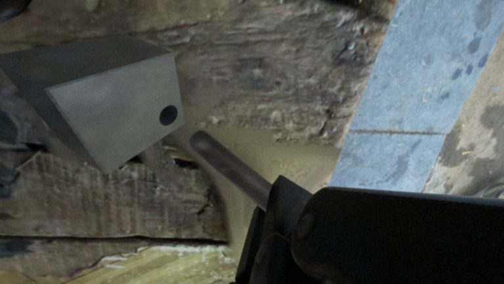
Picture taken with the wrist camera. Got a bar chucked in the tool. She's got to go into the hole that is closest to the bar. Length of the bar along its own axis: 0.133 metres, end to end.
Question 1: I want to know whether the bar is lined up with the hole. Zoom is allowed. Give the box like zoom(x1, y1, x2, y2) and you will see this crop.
zoom(80, 40, 260, 220)
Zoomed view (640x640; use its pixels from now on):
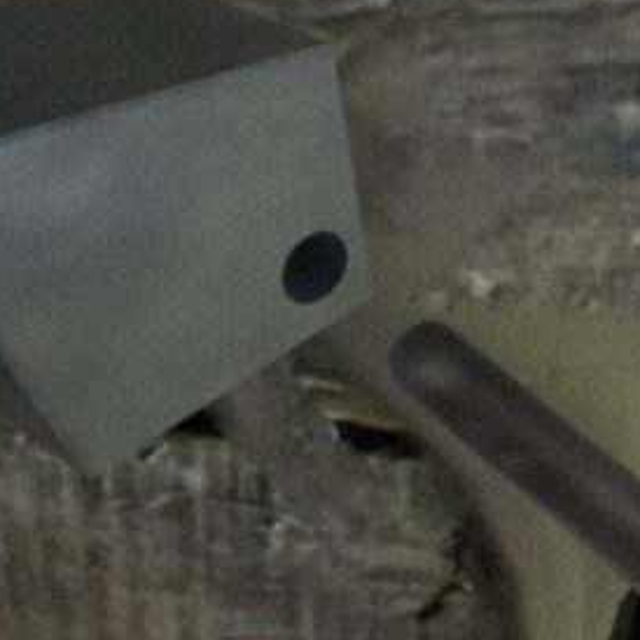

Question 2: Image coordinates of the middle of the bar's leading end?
[404, 341]

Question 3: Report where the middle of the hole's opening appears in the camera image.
[316, 268]

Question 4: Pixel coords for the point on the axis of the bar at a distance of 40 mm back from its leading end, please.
[608, 503]

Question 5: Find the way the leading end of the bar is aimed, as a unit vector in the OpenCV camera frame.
[-0.79, -0.57, 0.23]

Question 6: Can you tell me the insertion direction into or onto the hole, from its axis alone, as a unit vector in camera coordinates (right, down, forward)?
[-0.86, -0.42, 0.29]

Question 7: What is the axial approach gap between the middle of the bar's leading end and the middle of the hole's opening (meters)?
0.0271 m

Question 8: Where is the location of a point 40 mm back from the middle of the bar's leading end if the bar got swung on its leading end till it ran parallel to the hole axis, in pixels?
[630, 461]

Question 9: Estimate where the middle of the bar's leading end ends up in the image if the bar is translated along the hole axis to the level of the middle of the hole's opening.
[279, 274]

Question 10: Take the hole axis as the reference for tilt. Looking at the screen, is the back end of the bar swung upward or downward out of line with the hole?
downward

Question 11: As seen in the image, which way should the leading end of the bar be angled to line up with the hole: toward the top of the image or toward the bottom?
bottom

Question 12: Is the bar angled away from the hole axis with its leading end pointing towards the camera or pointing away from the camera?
Towards

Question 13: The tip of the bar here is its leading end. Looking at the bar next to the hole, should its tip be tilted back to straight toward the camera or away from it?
Its tip should be tilted back away from the camera.

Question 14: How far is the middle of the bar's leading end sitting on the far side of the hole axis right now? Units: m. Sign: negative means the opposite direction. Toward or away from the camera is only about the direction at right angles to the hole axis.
-0.0063
